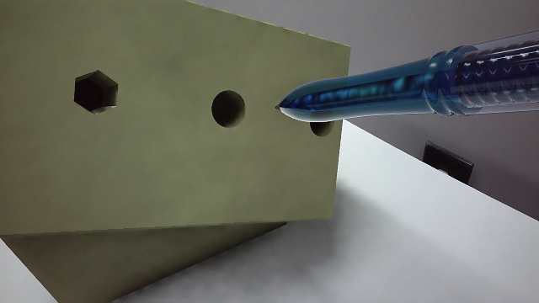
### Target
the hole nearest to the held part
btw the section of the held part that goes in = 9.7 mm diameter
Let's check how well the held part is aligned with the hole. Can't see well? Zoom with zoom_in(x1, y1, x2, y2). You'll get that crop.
zoom_in(150, 0, 360, 210)
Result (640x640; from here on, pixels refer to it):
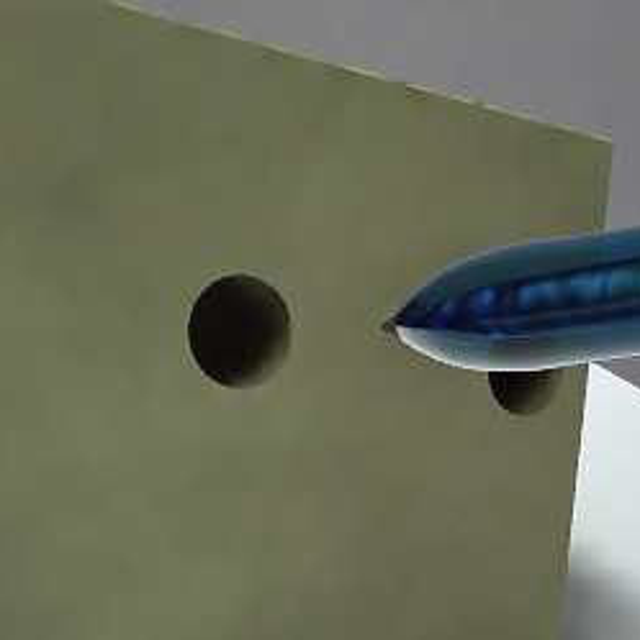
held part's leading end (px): (383, 327)
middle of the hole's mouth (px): (241, 332)
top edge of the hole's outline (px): (240, 274)
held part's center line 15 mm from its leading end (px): (479, 313)
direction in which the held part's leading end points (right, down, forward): [-0.50, -0.03, 0.86]
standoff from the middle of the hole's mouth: 27.3 mm
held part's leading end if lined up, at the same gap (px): (368, 332)
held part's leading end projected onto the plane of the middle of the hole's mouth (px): (254, 327)

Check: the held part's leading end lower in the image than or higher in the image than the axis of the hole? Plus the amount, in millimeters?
0.5 mm higher

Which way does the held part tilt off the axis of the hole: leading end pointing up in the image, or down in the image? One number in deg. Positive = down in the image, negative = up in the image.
4

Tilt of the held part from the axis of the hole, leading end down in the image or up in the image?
down

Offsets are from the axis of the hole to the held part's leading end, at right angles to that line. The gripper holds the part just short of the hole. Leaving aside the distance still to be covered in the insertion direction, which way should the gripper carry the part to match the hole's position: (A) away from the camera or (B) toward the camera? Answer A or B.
B

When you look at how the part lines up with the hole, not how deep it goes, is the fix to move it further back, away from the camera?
No

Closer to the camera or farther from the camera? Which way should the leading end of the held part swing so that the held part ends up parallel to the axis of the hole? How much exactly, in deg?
1° closer

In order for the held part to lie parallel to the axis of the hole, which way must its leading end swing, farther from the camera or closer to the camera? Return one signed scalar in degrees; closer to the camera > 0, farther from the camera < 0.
1
